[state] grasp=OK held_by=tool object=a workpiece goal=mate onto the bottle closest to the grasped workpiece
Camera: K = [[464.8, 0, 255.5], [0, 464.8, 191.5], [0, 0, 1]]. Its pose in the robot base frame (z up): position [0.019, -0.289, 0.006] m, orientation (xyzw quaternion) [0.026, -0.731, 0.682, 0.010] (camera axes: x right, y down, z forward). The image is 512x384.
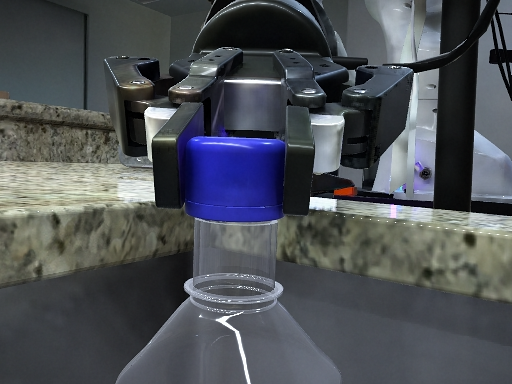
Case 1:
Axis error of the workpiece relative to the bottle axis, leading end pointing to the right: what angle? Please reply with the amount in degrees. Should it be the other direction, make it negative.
1

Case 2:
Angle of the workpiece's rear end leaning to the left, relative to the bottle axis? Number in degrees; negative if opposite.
1

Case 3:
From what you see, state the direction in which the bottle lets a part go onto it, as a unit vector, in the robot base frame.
[0.00, 0.00, -1.00]

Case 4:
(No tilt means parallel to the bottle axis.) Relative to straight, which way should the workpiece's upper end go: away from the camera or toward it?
Its upper end should go away from the camera.

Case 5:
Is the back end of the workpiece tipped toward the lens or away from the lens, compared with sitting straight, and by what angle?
Toward the lens, 3°

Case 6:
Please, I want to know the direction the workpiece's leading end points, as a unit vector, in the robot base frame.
[-0.01, -0.06, -1.00]

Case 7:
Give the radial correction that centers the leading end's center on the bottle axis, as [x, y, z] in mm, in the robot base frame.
[-0.2, -3.0, 0.0]

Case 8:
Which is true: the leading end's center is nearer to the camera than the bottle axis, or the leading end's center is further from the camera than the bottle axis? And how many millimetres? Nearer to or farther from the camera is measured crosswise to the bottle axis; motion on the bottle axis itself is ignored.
Can't tell exactly from this view: somewhere between 10 mm nearer and 0 mm. I'd look again from closer, or from another side.

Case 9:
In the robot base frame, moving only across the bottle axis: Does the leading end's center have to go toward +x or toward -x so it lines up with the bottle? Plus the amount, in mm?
0 mm

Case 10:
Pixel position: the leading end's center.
(235, 212)

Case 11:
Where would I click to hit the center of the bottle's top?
(236, 219)

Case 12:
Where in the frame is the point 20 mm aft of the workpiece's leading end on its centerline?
(237, 145)

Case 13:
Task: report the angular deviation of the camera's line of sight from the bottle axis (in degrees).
83°

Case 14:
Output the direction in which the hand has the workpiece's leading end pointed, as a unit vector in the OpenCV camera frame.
[-0.04, 0.99, 0.13]

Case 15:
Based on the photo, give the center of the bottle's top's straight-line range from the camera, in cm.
14.2 cm

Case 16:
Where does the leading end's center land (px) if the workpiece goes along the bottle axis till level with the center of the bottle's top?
(235, 220)

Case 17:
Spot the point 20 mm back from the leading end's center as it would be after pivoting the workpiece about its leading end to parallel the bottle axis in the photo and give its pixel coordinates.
(238, 145)
